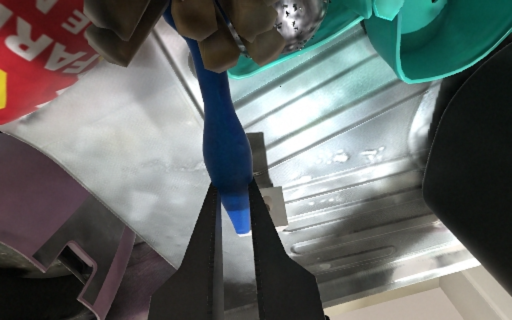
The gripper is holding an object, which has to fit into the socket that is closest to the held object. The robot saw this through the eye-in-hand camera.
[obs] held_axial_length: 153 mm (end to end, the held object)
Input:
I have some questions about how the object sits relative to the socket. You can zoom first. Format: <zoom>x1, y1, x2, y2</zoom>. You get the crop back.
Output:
<zoom>180, 150, 290, 260</zoom>
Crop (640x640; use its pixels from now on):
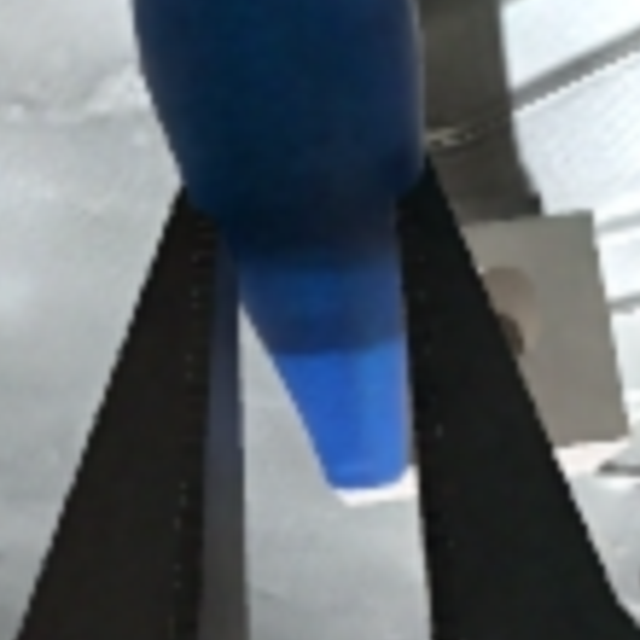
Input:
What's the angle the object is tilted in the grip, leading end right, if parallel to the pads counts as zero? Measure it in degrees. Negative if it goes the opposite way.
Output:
0
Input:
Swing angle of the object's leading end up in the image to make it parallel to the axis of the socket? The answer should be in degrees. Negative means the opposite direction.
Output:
7
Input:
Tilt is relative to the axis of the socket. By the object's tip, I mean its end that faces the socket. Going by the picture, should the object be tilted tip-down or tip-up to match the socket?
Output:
tip-up
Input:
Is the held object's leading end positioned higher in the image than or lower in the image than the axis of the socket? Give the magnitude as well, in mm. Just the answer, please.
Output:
Lower, 19.2 mm
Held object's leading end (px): (366, 465)
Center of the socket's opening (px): (479, 315)
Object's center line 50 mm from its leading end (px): (334, 324)
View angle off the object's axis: 12°
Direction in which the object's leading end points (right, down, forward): [0.00, 0.47, 0.88]
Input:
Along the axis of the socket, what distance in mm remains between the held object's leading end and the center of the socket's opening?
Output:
Unclear from nearly end-on: roughly 10 to 28 mm. A side view would help.
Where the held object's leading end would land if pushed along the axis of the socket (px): (371, 478)
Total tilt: 7°
